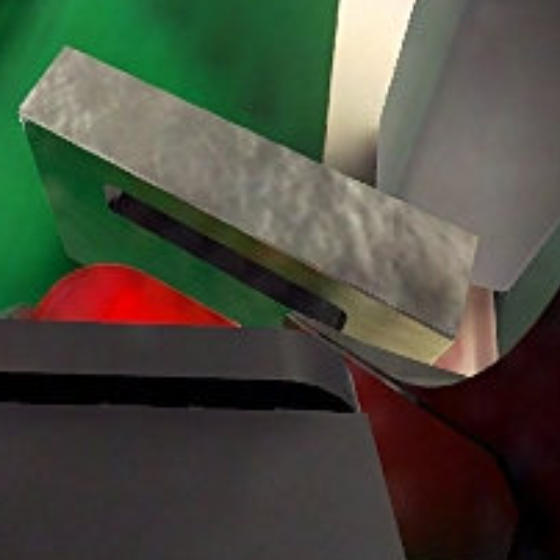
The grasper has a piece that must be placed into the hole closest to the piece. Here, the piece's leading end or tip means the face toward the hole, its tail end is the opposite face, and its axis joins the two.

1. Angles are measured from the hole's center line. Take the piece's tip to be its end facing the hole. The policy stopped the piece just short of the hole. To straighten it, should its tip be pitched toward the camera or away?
Its tip should be pitched toward the camera.
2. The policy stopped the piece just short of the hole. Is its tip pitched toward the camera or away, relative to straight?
Its tip is pitched away from the camera.
